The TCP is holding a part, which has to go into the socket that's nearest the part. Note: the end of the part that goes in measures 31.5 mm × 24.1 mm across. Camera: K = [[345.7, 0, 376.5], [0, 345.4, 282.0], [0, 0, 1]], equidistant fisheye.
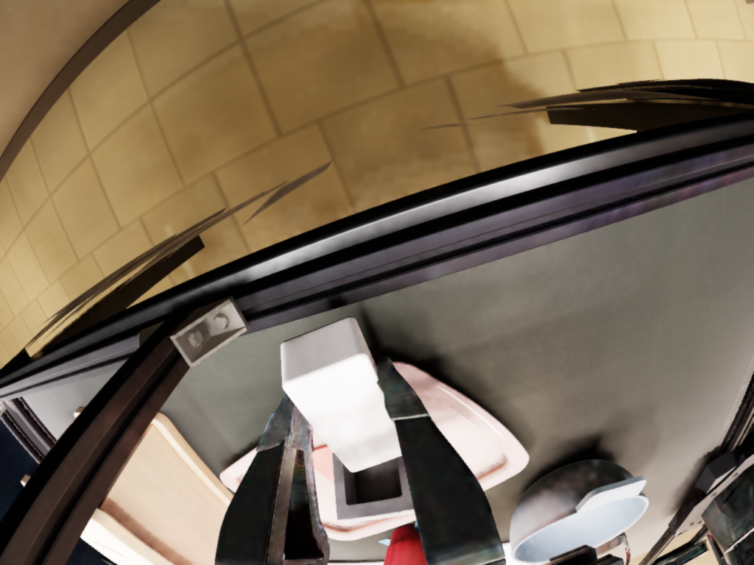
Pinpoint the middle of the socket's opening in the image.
(370, 478)

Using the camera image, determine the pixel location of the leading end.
(375, 444)

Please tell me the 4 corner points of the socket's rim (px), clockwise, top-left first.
(342, 461), (395, 449), (402, 496), (346, 505)

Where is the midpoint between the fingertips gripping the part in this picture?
(338, 371)

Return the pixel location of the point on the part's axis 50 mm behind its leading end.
(340, 385)

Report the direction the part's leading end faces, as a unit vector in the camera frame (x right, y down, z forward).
[0.28, 0.79, 0.54]

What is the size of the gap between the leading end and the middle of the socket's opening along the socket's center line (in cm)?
0.73 cm

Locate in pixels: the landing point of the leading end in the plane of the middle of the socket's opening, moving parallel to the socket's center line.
(382, 447)

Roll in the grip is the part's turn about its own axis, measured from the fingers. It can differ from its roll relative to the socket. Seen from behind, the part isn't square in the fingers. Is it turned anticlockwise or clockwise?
anticlockwise

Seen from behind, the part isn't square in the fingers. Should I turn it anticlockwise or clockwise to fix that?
clockwise

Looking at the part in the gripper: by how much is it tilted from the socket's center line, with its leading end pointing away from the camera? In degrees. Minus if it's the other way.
6

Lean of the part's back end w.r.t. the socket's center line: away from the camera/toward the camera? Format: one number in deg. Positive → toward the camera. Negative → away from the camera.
6

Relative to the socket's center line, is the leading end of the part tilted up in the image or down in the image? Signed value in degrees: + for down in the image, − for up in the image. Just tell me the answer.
18

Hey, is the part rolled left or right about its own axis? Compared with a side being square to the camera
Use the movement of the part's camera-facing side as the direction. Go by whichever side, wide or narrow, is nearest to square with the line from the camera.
left

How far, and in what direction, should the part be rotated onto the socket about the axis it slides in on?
14 degrees clockwise

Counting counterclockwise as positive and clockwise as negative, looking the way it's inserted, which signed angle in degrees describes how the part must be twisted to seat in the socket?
-14°
